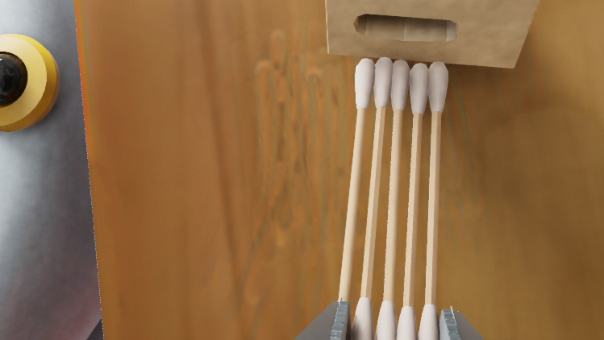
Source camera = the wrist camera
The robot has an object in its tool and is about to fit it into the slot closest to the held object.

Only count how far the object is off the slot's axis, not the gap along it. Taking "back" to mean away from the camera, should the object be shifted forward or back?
forward
